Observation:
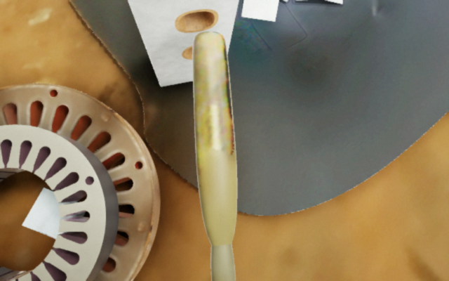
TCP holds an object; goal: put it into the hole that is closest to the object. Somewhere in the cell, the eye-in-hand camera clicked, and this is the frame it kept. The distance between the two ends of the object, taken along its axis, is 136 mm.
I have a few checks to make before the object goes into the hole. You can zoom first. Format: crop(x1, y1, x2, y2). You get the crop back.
crop(80, 0, 290, 210)
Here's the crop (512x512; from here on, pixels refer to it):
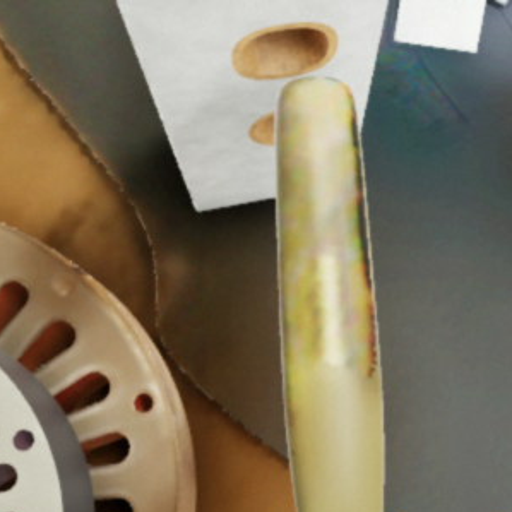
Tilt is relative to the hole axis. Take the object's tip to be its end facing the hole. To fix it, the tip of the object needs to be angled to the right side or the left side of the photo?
It needs to be angled to the left side.
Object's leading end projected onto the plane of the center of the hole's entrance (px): x=301, y=33
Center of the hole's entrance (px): x=285, y=52
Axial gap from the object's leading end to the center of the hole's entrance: 9 mm
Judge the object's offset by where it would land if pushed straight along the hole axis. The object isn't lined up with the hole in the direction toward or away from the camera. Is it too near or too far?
Too near
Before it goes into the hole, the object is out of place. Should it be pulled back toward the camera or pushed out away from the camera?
Pushed out
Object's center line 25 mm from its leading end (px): x=323, y=250
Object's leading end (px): x=314, y=87
